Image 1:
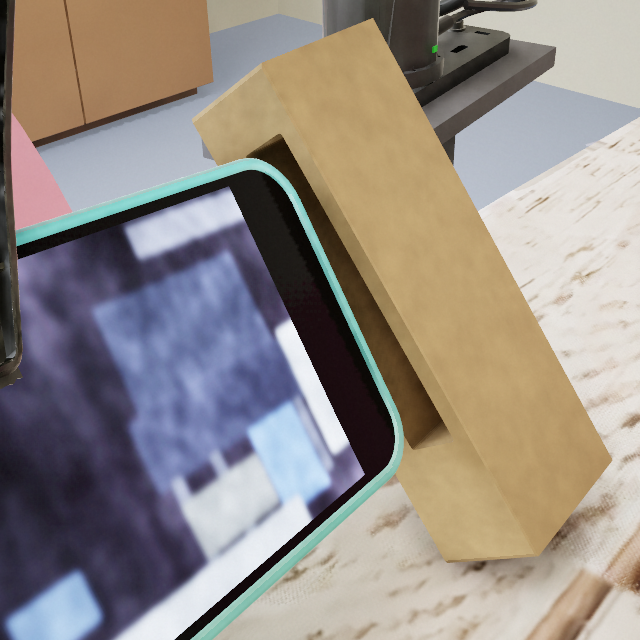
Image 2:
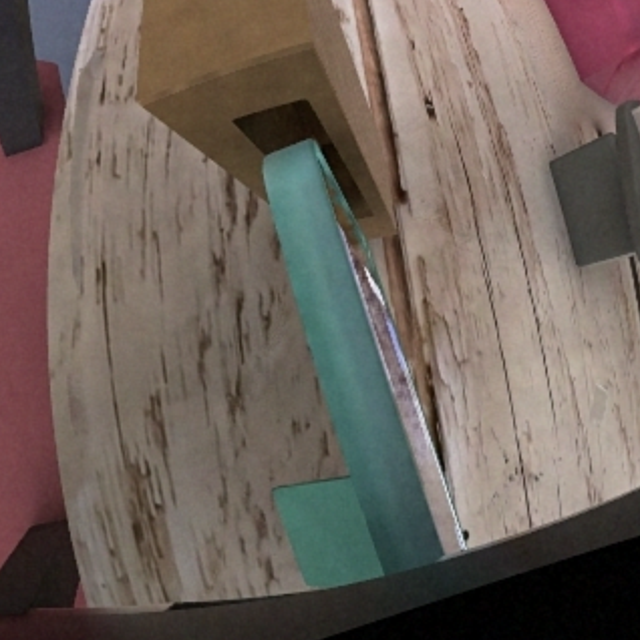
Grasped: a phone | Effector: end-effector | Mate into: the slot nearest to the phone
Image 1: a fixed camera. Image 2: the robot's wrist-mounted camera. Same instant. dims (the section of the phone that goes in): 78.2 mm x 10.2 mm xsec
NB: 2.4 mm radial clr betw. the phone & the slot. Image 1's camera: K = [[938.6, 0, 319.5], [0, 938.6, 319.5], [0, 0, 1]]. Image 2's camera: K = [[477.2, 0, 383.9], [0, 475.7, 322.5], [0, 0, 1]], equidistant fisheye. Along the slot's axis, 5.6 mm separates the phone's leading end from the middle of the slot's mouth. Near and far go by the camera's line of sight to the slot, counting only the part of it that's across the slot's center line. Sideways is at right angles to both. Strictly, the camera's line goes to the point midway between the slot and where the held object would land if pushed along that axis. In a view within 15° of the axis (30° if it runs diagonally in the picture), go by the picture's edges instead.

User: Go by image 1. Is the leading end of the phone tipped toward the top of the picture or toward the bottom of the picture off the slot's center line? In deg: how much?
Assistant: down, 4°
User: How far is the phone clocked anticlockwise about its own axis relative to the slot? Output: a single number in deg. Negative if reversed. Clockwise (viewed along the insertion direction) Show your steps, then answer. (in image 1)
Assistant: Across its leading end, its midline runs from (275, 183) to (390, 431)
Matched to the slot, that would run from (272, 185) to (393, 430)
So it's rolled about 2° clockwise
Answer: -2
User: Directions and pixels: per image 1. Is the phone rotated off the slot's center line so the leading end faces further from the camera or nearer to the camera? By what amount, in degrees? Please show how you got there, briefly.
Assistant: Leading end at (333, 308)
50 mm back along its center line: (191, 390)
If it were straight, that would be at (181, 417)
The difference has a component of 21.3 px nearer to the camera
At about 2.65 px/mm, that's 21.3 / 2.65 = 8.0 mm
Its rear end leans asin(8.0 / 50) = 9° that way, so its leading end points further from the camera
Answer: further, 9°
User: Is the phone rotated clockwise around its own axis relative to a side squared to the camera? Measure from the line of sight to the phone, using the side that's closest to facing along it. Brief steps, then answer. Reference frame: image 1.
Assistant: Across its leading end, its midline runs from (275, 183) to (390, 431)
Square to the camera, that would run from (265, 190) to (402, 427)
So it's rolled about 6° clockwise
Answer: yes
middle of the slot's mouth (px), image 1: (349, 298)
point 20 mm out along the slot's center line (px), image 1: (295, 337)
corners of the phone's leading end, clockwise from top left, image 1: (260, 191), (290, 175), (407, 426), (374, 435)
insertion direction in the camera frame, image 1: [0.62, -0.44, 0.65]
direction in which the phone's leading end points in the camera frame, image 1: [0.56, -0.33, 0.76]
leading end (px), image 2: (325, 201)
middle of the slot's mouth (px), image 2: (323, 181)
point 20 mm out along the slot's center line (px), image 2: (334, 255)
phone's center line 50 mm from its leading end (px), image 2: (385, 391)
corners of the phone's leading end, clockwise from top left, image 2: (263, 150), (311, 131), (363, 233), (333, 243)
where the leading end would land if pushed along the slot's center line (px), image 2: (322, 181)
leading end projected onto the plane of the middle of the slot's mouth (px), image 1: (348, 298)
